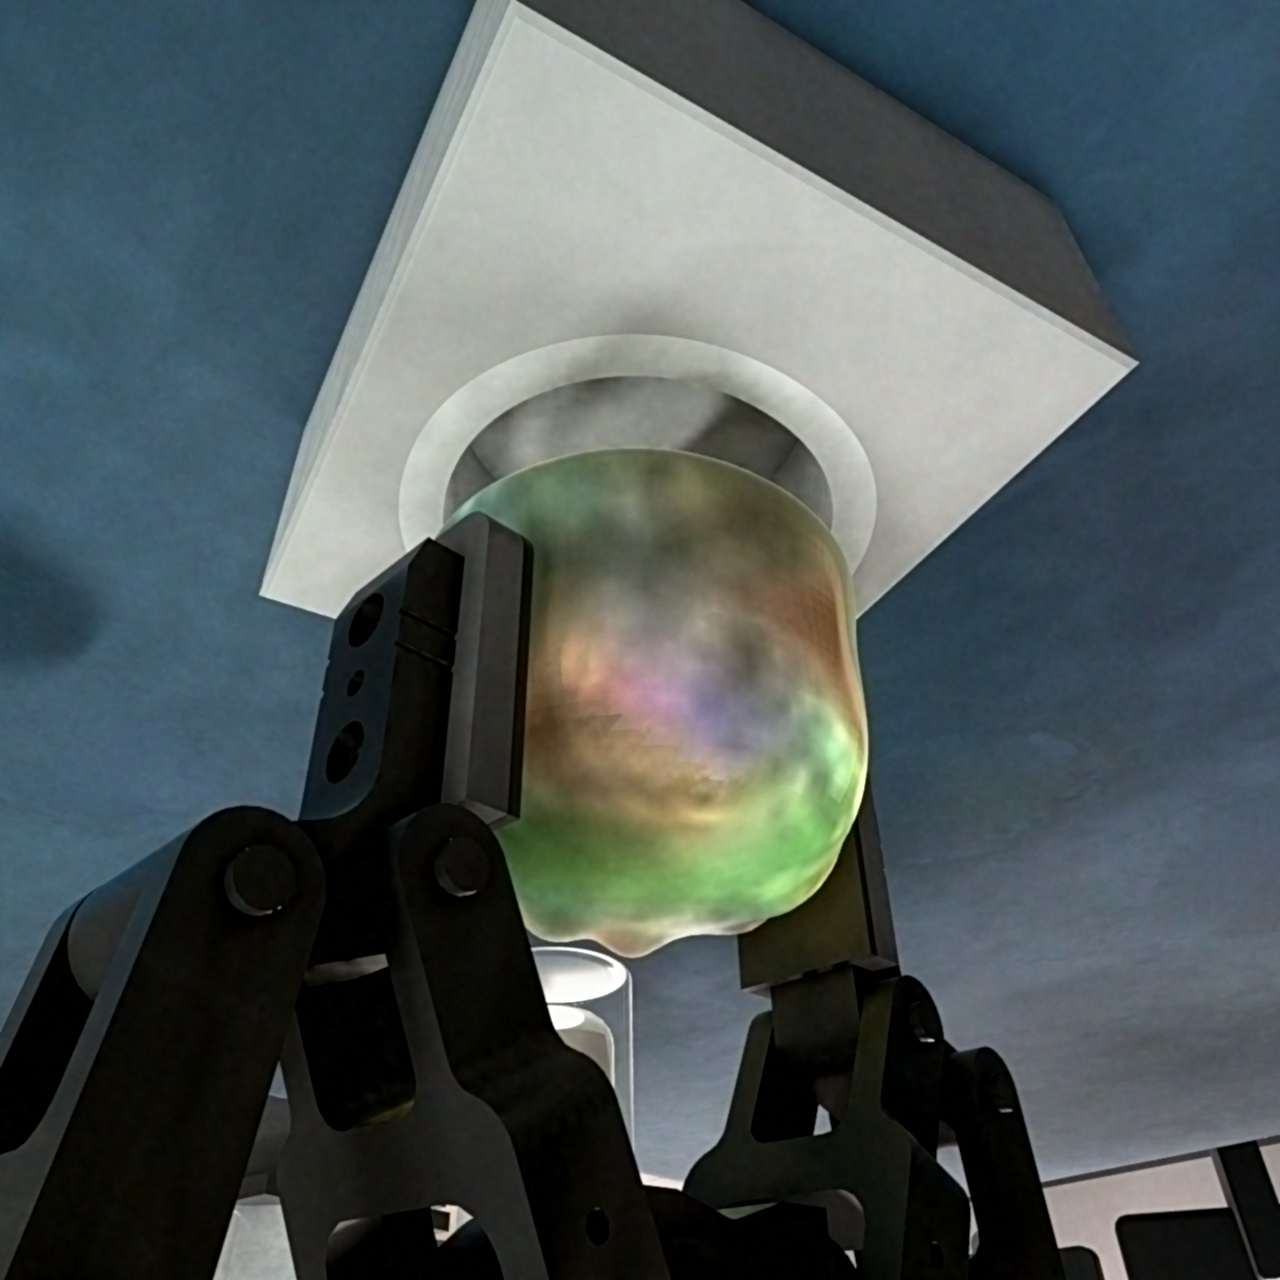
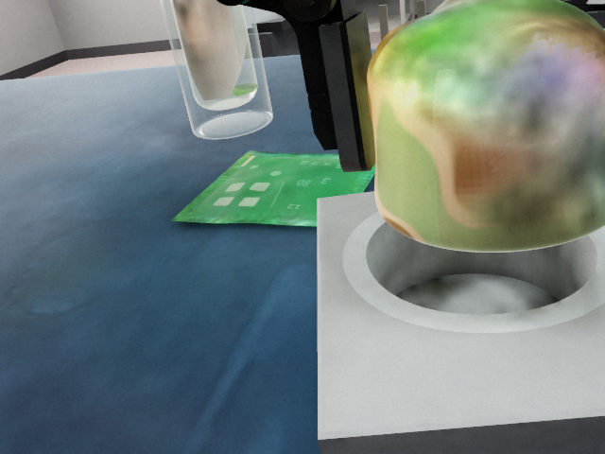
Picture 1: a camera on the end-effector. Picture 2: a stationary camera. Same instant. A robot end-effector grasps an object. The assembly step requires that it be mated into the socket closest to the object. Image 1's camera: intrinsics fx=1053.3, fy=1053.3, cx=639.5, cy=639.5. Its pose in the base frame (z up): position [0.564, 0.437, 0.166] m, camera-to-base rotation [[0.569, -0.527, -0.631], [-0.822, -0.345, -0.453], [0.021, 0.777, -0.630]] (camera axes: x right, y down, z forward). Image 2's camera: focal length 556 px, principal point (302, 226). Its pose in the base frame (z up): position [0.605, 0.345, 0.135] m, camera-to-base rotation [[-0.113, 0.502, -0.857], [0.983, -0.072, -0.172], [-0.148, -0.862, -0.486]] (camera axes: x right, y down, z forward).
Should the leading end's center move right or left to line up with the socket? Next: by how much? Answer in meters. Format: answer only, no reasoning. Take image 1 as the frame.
Right, 0.0009 m
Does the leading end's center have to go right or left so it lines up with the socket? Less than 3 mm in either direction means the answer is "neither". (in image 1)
neither
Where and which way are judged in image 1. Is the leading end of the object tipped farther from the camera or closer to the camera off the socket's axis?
Closer
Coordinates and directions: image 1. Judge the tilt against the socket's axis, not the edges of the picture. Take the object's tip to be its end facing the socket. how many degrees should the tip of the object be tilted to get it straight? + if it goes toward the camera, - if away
-4°
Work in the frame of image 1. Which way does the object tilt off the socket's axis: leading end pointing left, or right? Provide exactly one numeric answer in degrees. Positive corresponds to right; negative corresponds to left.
0
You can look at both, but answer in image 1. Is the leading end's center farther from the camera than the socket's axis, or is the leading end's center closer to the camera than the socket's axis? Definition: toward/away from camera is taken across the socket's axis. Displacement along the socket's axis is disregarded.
Closer
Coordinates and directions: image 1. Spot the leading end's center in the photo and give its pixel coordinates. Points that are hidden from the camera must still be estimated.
(633, 586)
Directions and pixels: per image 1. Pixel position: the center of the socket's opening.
(638, 532)
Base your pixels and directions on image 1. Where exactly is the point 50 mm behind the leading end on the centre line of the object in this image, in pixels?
(642, 915)
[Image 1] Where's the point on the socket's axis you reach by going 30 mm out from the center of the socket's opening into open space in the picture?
(642, 679)
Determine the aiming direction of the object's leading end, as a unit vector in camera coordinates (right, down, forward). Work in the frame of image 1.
[-0.02, -0.82, 0.57]
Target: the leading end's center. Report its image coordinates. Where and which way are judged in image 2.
(495, 199)
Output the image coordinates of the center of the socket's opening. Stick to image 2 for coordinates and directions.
(474, 247)
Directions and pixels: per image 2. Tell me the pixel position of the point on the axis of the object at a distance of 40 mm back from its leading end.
(489, 44)
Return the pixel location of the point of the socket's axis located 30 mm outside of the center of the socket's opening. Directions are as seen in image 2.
(475, 150)
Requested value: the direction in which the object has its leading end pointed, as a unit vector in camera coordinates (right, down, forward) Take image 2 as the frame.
[0.18, 0.89, 0.43]
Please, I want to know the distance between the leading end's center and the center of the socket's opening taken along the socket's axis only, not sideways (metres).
0.0176 m
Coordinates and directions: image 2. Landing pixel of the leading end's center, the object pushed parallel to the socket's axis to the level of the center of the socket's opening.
(493, 255)
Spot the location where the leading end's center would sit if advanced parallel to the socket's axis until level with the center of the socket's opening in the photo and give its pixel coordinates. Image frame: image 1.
(632, 503)
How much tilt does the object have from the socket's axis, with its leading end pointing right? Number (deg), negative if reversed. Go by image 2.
3
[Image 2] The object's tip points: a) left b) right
b
